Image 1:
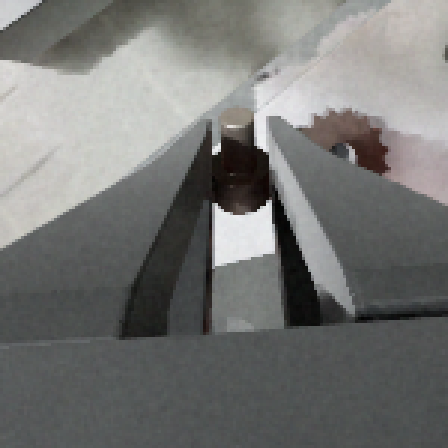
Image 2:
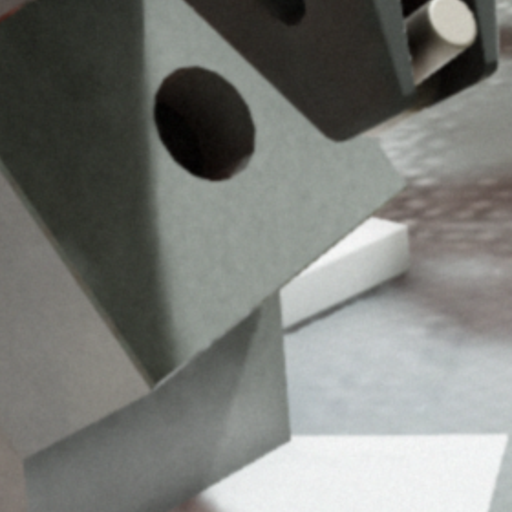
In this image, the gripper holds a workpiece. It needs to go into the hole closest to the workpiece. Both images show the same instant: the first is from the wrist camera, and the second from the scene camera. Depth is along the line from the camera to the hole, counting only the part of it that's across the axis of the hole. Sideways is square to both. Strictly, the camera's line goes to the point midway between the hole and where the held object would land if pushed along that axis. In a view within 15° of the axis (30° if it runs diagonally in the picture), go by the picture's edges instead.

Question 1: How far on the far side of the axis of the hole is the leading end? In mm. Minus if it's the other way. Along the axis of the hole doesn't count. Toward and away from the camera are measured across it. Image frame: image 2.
-6.3
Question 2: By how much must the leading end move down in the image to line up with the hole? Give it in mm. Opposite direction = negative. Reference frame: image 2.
-6.3
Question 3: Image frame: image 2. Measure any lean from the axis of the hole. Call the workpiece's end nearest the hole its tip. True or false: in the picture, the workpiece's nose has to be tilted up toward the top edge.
True
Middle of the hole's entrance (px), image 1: (226, 349)
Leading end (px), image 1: (241, 192)
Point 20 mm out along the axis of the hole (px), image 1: (220, 277)
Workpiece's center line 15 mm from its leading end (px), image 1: (237, 135)
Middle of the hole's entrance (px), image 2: (205, 123)
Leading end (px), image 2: (360, 90)
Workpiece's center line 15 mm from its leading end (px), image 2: (430, 37)
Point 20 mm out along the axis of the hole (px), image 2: (295, 69)
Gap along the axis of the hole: 35.0 mm
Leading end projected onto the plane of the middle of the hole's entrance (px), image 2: (197, 184)
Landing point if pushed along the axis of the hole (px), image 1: (250, 317)
